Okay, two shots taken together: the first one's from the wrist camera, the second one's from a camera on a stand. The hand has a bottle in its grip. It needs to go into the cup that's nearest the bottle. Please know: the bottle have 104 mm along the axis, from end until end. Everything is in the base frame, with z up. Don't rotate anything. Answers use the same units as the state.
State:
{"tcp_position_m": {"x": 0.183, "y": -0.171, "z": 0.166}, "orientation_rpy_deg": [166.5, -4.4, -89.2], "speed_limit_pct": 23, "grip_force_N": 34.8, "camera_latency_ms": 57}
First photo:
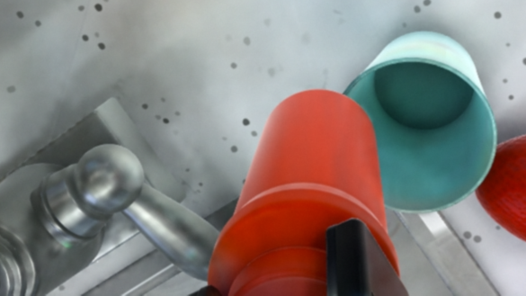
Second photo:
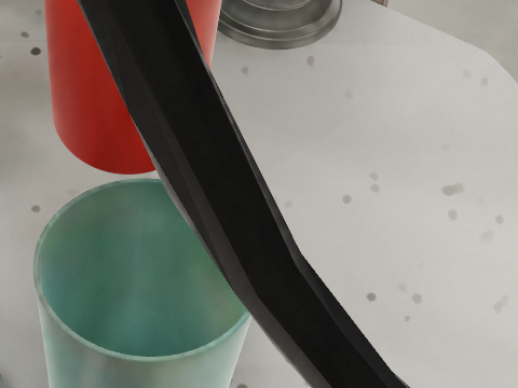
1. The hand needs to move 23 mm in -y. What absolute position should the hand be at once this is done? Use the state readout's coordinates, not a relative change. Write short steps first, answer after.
Now at {"x": 0.183, "y": -0.171, "z": 0.166}
Move by {"x": 0.000, "y": -0.023, "z": 0.000}
x: 0.183 + 0.000 = 0.183
y: -0.171 - 0.023 = -0.194
z: 0.166 + 0.000 = 0.166
=> {"x": 0.183, "y": -0.194, "z": 0.166}
